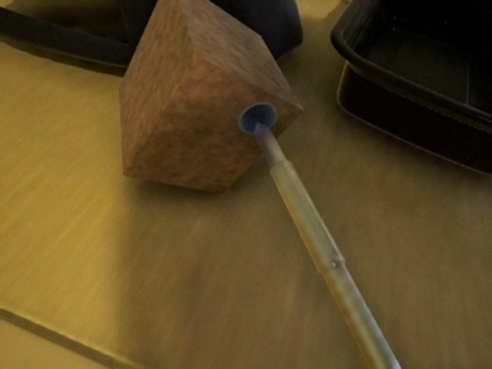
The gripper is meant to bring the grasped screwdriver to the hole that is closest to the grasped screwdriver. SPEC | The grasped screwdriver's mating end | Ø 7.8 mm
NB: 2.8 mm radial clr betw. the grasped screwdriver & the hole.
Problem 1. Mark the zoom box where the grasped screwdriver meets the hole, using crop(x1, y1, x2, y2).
crop(190, 70, 300, 180)
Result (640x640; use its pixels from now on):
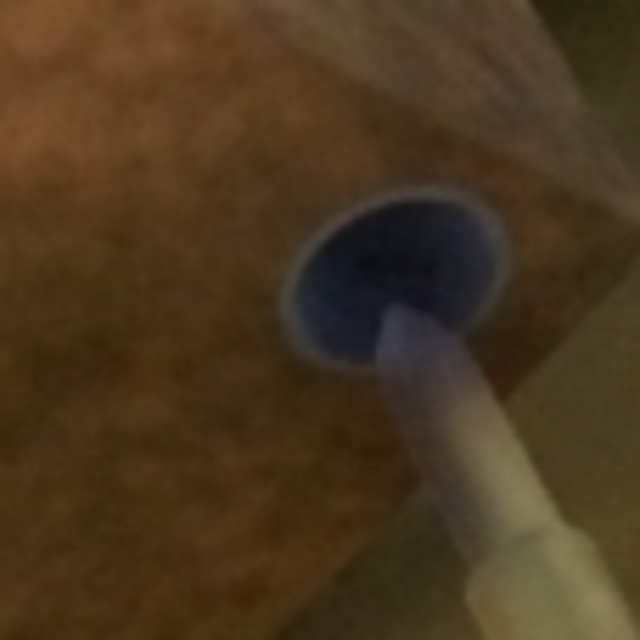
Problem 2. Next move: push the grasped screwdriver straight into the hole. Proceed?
No. Tilt the grasped screwdriver's tail end 3 deg to the left and 2 deg nearer to the camera, pivoting on its leading end. Then push it straight in.
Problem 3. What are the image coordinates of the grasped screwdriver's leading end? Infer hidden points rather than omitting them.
(393, 310)
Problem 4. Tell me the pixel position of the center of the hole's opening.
(396, 285)
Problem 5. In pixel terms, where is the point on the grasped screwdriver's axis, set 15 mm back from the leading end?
(483, 482)
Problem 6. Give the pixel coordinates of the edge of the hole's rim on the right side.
(494, 239)
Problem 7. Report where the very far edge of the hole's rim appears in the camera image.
(424, 350)
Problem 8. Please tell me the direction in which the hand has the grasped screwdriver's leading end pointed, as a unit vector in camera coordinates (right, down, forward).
[-0.34, -0.79, 0.51]
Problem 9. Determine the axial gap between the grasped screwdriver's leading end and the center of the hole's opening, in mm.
0.0
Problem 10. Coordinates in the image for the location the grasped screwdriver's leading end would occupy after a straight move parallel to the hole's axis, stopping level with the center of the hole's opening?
(392, 309)
